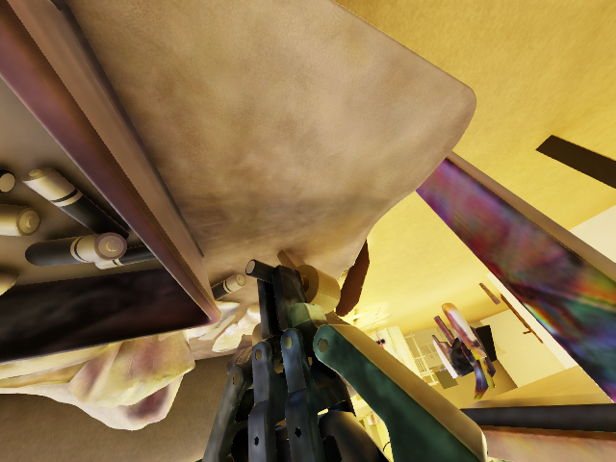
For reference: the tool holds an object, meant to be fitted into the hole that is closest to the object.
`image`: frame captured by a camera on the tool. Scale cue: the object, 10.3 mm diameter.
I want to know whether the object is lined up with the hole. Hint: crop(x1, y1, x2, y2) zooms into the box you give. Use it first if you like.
crop(230, 220, 330, 320)
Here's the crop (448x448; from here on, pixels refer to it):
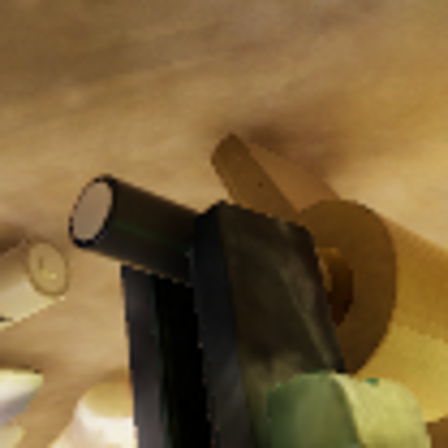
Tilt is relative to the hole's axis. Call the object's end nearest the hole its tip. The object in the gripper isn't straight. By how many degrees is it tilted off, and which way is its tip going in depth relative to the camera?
3.2°, tip toward the camera
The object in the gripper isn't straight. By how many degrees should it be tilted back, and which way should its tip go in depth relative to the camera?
3.2°, tip away from the camera
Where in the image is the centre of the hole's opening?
(318, 291)
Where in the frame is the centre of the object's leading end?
(311, 291)
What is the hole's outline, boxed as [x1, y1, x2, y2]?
[284, 248, 353, 337]
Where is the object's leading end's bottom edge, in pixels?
(300, 322)
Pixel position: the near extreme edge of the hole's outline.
(350, 304)
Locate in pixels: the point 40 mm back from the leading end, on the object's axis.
(117, 220)
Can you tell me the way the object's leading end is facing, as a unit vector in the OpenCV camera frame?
[0.63, 0.42, 0.66]
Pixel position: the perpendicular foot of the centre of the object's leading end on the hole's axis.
(313, 289)
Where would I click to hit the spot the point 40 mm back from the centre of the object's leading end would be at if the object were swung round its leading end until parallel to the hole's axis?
(127, 220)
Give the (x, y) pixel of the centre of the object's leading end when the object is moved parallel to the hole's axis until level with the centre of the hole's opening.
(317, 293)
